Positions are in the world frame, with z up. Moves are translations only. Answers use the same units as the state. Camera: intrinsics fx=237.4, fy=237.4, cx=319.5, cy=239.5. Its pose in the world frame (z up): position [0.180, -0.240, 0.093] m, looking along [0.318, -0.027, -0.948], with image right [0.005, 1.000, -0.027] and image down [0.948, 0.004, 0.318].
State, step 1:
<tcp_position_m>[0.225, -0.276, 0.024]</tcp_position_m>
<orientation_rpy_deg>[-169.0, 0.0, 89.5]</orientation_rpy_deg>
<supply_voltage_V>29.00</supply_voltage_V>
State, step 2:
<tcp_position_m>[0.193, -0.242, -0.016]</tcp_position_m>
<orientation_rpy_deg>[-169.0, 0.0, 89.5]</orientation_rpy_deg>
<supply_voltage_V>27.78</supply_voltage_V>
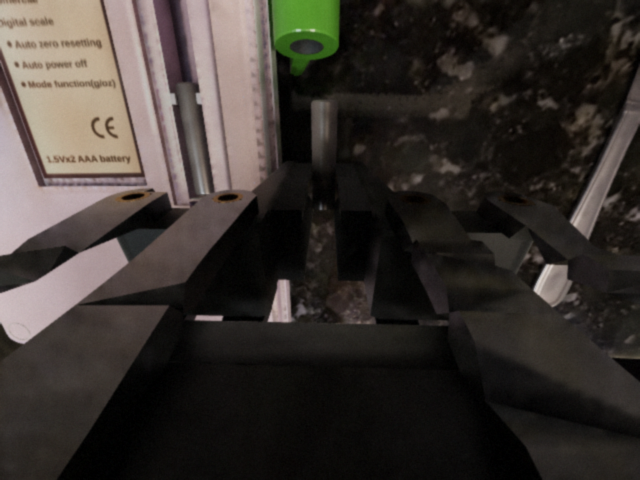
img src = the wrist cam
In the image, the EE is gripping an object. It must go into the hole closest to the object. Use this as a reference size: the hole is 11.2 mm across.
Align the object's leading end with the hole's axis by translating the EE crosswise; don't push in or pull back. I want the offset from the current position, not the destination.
[0.000, -0.007, -0.002]
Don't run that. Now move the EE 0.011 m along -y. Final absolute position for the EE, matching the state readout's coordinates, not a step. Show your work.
Now at [0.193, -0.242, -0.016]
Move by [0.000, -0.011, 0.000]
x: 0.193 + 0.000 = 0.193
y: -0.242 - 0.011 = -0.253
z: -0.016 + 0.000 = -0.016
Final answer: [0.193, -0.253, -0.016]
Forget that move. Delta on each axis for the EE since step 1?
[-0.032, 0.034, -0.040]
